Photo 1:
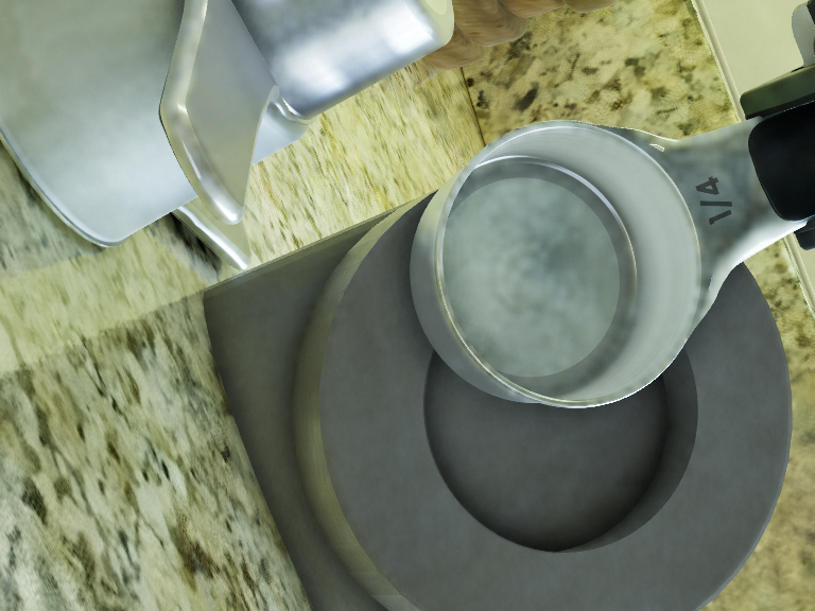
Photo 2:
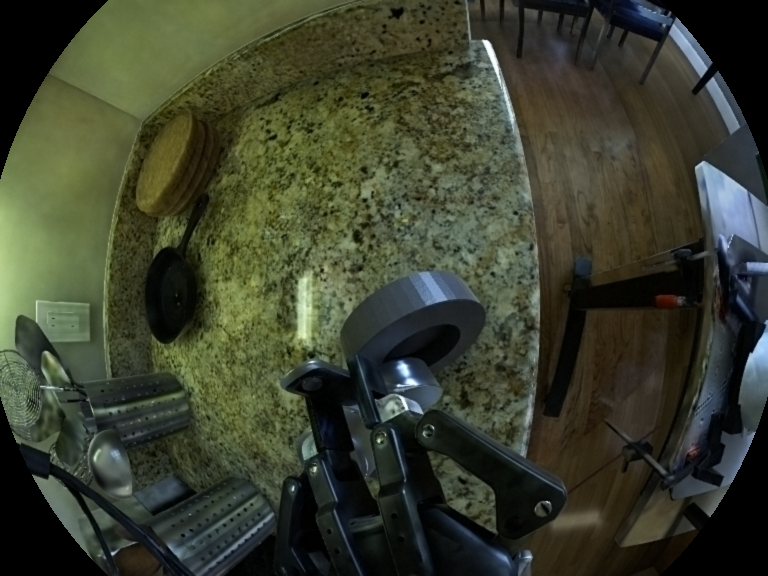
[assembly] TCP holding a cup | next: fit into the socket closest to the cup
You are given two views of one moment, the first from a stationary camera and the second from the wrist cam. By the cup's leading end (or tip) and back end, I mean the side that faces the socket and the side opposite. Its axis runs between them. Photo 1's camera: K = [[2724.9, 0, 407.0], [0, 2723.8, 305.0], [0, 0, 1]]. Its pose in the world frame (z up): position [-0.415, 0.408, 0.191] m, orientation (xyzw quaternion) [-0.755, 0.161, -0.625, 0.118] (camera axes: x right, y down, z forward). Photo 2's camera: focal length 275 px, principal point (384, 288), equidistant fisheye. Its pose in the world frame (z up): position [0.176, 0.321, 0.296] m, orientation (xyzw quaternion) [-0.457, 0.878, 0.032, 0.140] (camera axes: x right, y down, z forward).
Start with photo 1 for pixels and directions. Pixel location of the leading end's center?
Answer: (526, 277)
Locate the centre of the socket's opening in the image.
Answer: (562, 406)
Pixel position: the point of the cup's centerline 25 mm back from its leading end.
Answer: (571, 263)
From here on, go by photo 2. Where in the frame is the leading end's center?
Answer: (391, 377)
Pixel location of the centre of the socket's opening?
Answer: (422, 352)
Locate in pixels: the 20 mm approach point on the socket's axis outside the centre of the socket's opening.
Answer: (434, 375)
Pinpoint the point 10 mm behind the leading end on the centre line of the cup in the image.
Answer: (396, 389)
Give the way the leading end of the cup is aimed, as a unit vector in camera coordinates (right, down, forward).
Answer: [-0.33, -0.65, 0.68]
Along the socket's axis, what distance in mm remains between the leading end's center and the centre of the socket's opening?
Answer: 4.8 mm
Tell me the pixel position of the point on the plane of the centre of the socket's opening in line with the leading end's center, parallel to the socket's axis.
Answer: (389, 372)
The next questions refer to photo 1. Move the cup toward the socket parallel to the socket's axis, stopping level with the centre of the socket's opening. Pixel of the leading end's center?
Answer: (519, 279)
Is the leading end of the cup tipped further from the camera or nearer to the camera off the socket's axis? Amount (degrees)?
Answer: nearer, 3.3 degrees
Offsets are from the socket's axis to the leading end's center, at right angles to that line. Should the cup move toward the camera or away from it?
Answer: away
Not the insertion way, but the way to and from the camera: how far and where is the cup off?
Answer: 2.6 mm too close to the camera
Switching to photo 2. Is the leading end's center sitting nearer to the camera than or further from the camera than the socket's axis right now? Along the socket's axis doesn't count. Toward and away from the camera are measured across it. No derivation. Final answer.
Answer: further
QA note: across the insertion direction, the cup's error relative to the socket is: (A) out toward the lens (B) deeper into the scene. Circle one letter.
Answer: B
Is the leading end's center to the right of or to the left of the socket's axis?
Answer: left
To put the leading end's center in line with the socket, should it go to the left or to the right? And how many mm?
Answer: right, 28.2 mm
